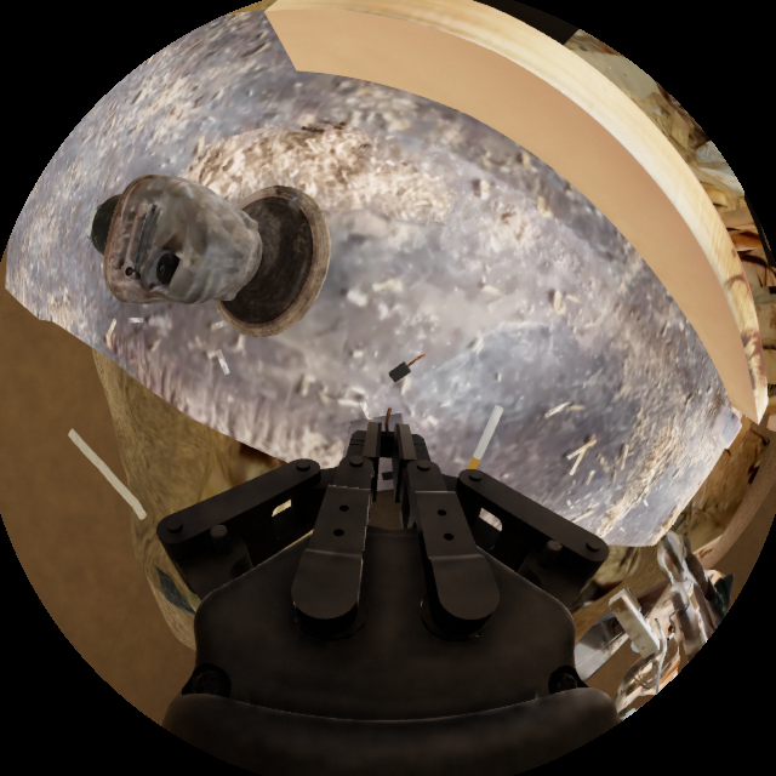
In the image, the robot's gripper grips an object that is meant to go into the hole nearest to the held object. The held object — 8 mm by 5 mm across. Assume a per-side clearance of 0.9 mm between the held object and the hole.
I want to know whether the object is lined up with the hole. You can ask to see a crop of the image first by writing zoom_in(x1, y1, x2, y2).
zoom_in(310, 370, 440, 500)
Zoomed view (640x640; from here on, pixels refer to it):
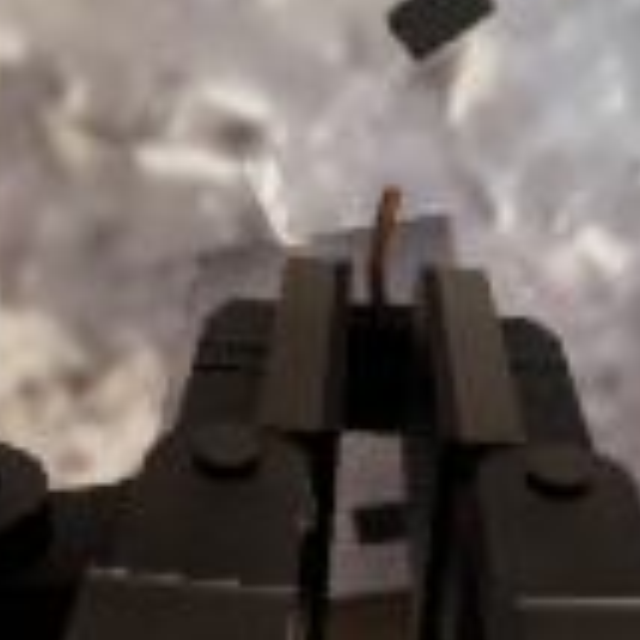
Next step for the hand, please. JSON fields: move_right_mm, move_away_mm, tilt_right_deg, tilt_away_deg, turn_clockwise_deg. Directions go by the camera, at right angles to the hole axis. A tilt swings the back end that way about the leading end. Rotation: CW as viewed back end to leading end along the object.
{"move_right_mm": -0.4, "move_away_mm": -3.0, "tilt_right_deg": -15, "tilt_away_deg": 5, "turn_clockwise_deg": 0}
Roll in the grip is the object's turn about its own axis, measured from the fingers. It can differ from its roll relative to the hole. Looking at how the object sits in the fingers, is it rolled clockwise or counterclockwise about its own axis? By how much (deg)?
Hard to tell from this view: somewhere between 6° clockwise and 25° counterclockwise. A closer look or another angle would help.
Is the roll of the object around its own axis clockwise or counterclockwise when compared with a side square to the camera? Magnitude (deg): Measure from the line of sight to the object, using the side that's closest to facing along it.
Unclear from this view: somewhere between 18° clockwise and 13° counterclockwise. A closer look or another angle would help.
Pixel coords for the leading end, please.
(370, 420)
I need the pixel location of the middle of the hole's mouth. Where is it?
(391, 521)
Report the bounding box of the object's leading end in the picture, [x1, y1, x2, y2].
[333, 404, 407, 437]
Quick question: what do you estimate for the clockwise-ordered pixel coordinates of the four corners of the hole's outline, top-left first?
(349, 508), (434, 496), (436, 535), (347, 547)
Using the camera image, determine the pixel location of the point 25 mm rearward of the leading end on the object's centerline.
(389, 224)
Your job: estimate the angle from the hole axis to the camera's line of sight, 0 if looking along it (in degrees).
50°
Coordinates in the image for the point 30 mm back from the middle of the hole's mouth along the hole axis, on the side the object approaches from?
(335, 296)
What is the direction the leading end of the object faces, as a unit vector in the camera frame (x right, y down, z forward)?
[-0.08, 0.90, 0.43]
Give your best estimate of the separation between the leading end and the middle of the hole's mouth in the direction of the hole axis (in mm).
12.1 mm
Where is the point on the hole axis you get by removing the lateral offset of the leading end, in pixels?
(370, 437)
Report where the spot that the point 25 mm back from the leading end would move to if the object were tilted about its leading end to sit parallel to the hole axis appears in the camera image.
(322, 221)
